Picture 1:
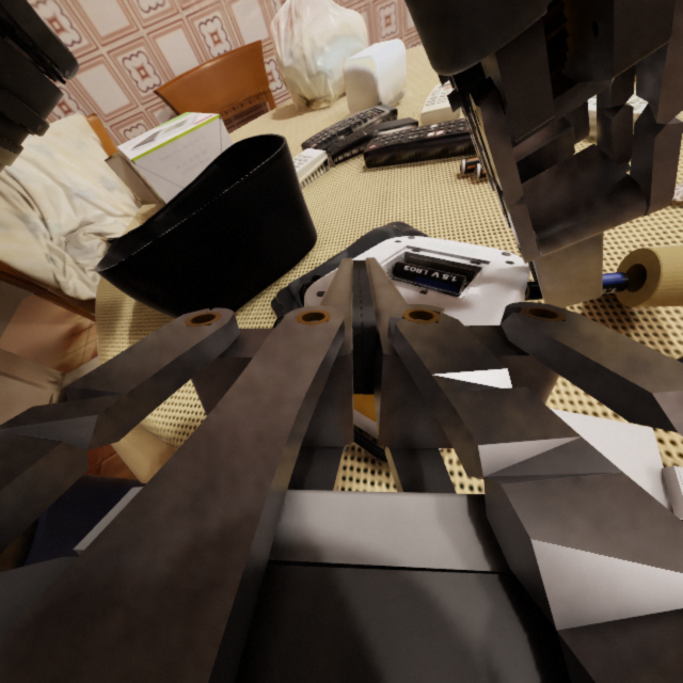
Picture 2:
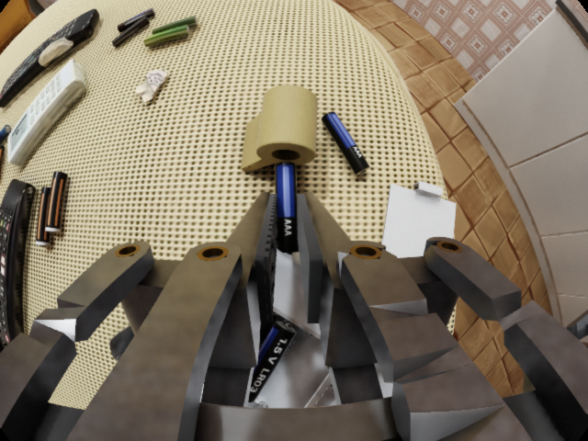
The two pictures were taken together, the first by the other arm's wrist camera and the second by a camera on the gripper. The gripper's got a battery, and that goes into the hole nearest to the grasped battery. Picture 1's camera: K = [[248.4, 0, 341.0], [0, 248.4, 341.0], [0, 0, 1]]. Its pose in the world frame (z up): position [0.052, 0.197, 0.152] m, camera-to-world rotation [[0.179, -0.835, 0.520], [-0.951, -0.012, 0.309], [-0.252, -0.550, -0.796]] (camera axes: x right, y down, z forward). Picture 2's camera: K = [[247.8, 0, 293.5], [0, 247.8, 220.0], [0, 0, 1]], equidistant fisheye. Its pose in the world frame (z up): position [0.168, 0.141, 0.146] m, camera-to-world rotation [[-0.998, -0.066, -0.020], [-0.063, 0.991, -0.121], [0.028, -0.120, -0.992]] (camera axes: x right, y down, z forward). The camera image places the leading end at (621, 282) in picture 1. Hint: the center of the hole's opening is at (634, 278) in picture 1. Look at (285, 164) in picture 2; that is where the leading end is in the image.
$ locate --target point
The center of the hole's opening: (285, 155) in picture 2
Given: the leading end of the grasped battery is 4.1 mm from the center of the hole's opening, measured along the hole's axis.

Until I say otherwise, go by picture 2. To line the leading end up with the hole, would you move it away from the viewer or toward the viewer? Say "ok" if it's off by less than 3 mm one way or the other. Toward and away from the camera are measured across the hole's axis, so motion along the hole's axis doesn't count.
ok
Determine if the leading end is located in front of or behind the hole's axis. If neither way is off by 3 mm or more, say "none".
none
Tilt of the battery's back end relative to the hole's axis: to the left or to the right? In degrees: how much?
right, 6°
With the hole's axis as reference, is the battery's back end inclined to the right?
yes
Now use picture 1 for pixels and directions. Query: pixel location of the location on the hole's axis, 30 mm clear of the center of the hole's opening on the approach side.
(562, 281)
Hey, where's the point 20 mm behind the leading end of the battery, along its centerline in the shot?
(575, 286)
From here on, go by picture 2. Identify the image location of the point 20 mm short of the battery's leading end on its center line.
(286, 203)
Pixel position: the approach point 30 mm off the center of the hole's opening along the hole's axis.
(281, 215)
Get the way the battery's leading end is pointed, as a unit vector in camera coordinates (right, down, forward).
[-0.04, -0.99, 0.13]
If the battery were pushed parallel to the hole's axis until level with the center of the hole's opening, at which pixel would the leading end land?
(285, 156)
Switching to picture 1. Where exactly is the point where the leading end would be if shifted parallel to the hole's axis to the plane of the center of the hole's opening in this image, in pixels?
(631, 281)
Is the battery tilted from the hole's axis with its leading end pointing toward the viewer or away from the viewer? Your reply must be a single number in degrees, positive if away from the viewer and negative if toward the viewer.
5
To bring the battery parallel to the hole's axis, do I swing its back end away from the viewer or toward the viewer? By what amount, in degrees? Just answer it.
away, 5°
